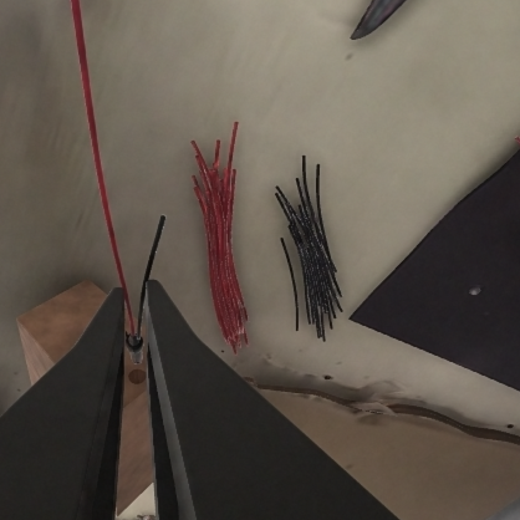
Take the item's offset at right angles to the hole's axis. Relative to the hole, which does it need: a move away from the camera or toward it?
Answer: away

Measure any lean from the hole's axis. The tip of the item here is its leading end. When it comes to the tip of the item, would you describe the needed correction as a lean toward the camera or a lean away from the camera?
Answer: Toward
